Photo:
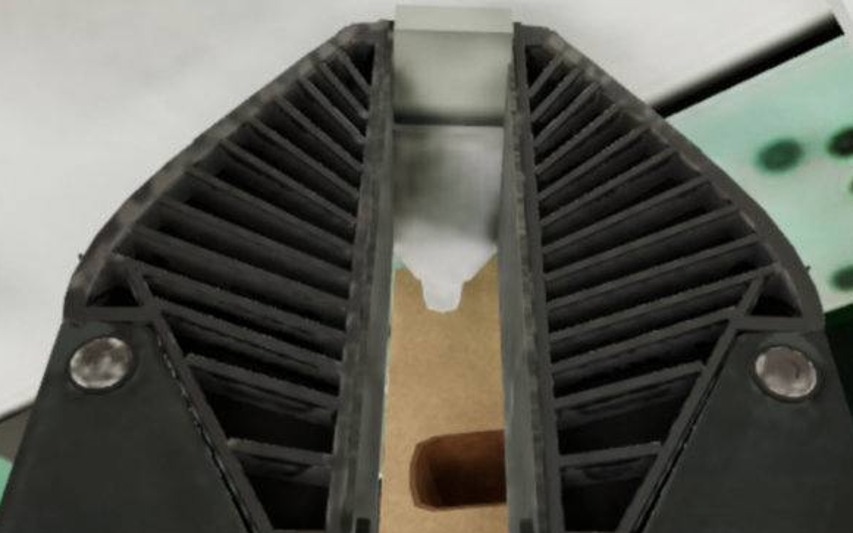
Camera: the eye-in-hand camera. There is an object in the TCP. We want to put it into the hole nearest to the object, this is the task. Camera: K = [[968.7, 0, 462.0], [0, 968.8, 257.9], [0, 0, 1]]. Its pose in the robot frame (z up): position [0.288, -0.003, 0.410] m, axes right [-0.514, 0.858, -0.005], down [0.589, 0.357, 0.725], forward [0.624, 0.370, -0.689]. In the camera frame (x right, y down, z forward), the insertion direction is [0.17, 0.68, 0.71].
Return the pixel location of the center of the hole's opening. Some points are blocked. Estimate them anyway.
(480, 468)
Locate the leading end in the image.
(441, 298)
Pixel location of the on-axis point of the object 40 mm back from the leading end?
(452, 43)
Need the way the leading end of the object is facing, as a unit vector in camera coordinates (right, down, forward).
[-0.04, 0.69, 0.72]
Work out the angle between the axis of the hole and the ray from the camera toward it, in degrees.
32.3°
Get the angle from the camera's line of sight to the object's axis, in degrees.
41.6°
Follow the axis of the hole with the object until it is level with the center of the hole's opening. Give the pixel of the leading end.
(470, 401)
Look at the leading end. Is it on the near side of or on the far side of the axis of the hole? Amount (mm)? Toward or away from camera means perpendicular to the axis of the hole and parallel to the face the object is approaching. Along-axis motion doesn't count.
Far side, 11.7 mm
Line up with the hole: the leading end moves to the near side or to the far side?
Near side
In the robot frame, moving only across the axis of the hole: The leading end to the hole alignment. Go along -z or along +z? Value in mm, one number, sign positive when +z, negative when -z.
+11.7
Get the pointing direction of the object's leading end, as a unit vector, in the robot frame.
[0.88, 0.48, 0.01]
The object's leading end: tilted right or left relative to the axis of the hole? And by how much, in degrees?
Left, 11.8°
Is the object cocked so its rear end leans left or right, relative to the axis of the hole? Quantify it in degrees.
Right, 11.8°
